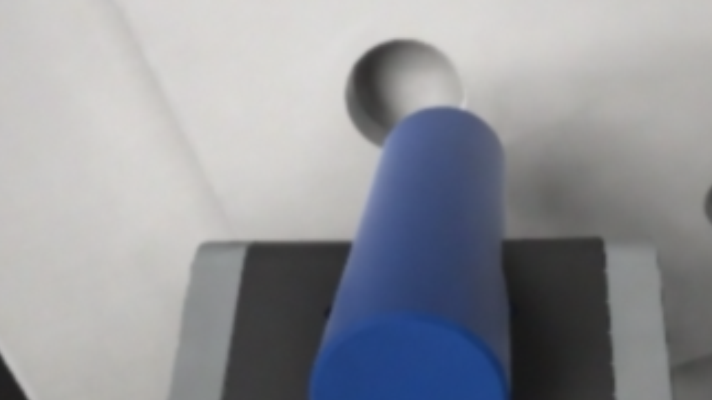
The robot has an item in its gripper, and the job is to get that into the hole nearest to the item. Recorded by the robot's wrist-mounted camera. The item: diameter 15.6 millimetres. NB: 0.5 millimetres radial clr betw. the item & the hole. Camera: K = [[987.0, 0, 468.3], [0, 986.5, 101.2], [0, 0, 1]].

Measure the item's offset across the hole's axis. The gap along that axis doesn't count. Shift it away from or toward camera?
Toward
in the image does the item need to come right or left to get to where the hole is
left
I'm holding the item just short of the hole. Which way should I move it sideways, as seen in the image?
Left.
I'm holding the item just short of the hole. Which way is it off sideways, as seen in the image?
Right.
